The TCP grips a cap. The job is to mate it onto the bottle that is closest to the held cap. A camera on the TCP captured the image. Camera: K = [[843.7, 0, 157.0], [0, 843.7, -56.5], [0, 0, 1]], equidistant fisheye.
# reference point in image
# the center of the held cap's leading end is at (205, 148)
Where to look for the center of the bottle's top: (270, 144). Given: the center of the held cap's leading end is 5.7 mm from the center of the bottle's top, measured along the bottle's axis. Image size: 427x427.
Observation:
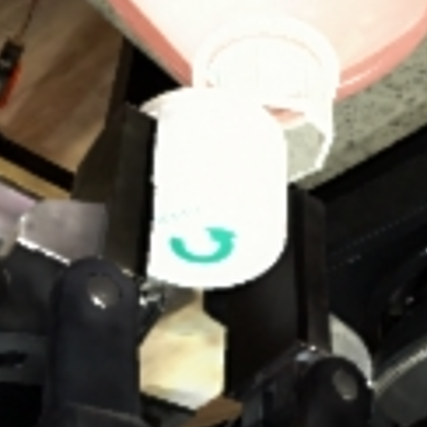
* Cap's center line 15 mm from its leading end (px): (200, 205)
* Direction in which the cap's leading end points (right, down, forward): [0.10, -0.49, 0.87]
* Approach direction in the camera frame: [0.11, -0.50, 0.86]
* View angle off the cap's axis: 43.1°
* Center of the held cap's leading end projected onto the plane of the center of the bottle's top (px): (207, 128)
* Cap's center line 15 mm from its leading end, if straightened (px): (200, 205)
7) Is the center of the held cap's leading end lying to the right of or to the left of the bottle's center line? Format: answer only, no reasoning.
Left
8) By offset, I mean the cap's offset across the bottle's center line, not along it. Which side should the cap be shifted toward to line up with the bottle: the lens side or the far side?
the far side
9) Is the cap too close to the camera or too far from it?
Too close
